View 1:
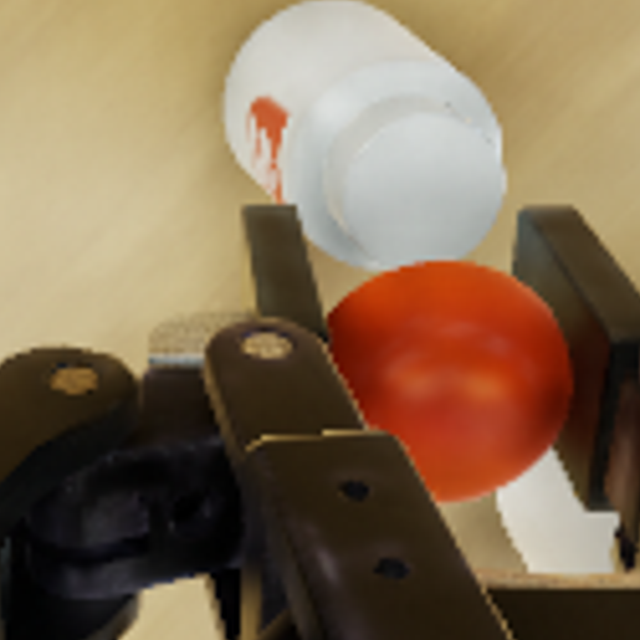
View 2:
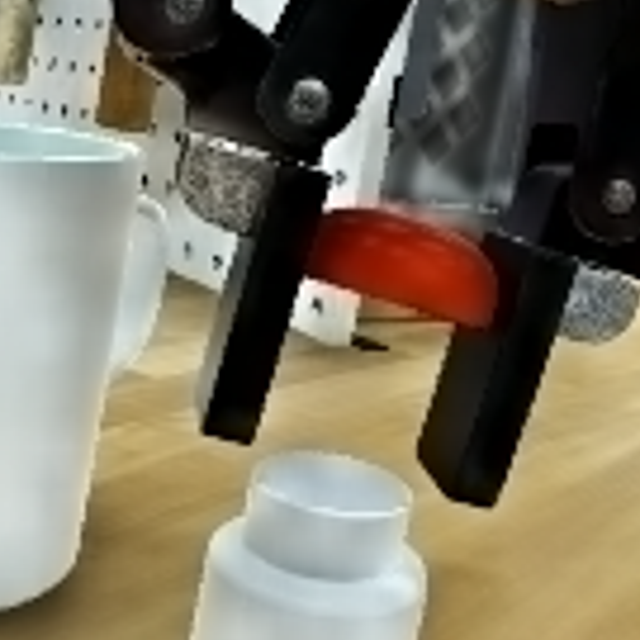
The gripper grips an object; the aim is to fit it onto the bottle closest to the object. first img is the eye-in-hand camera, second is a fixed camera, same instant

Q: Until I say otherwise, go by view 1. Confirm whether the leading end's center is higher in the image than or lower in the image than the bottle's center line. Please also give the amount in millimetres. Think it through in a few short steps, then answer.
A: Leading end at (432, 368), bottle at (425, 195)
Gap along the axis ≈ 22.4 mm
Pushed straight on, it lands at (374, 294)
Its miss has a component of 96.7 px down in the image
Scale that way ≈ 7.14 px/mm
Offset = 96.7 / 7.14 = 13.5 mm
So: 13.5 mm lower
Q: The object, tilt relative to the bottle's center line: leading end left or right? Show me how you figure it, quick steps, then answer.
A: Leading end at (432, 368)
10 mm back along its center line: (448, 420)
If it were straight, that would be at (463, 408)
The difference has a component of 12.7 px left
At about 8.81 px/mm, that's 12.7 / 8.81 = 1.4 mm
Its back end leans asin(1.4 / 10) = 8° that way, so its leading end points right
So: right
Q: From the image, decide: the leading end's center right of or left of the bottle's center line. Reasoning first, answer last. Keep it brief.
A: Leading end at (432, 368), bottle at (425, 195)
Gap along the axis ≈ 22.4 mm
Pushed straight on, it lands at (374, 294)
Its miss has a component of 44.1 px left
Scale that way ≈ 7.37 px/mm
Offset = 44.1 / 7.37 = 6.0 mm
So: left
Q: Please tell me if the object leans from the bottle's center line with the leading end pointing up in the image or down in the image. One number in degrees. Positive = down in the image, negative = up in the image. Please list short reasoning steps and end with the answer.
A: Leading end at (432, 368)
10 mm back along its center line: (448, 420)
If it were straight, that would be at (463, 408)
The difference has a component of 12.0 px down in the image
At about 8.19 px/mm, that's 12.0 / 8.19 = 1.5 mm
Its back end leans asin(1.5 / 10) = 9° that way, so its leading end points up in the image
So: -9
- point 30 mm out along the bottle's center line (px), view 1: (518, 282)
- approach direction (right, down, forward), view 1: [-0.13, -0.33, 0.94]
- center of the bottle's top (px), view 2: (333, 479)
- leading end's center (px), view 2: (386, 301)
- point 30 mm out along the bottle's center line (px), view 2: (372, 260)
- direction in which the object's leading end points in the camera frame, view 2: [-0.28, 0.94, 0.20]
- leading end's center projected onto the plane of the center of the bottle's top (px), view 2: (359, 449)
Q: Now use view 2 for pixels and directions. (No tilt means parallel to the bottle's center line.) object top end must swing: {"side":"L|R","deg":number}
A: {"side":"L","deg":6}
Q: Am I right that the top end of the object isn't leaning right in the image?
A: No
